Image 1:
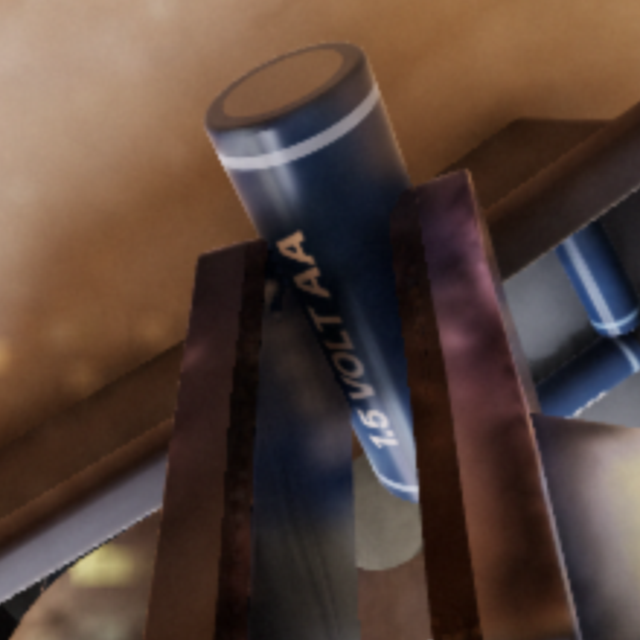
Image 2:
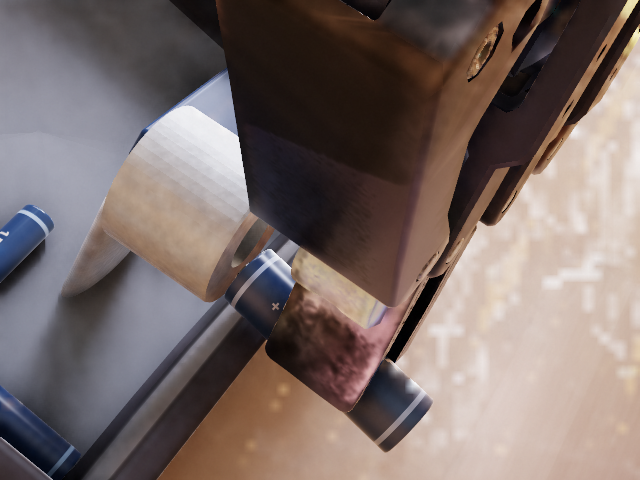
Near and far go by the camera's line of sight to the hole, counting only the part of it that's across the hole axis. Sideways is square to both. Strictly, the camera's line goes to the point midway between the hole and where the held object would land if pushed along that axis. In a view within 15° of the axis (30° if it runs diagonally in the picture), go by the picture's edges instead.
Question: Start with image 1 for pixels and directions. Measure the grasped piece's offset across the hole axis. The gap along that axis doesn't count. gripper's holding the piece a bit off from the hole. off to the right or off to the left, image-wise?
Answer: to the right
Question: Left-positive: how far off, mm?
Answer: -8.2 mm
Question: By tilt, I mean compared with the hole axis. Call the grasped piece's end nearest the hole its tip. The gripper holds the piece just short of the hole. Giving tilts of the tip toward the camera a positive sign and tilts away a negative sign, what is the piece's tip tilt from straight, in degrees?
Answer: +2°
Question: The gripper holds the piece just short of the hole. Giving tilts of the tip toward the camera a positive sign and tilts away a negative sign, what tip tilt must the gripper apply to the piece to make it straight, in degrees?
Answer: -2°
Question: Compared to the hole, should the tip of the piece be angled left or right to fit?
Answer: Right.
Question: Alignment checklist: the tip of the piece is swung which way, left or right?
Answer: left
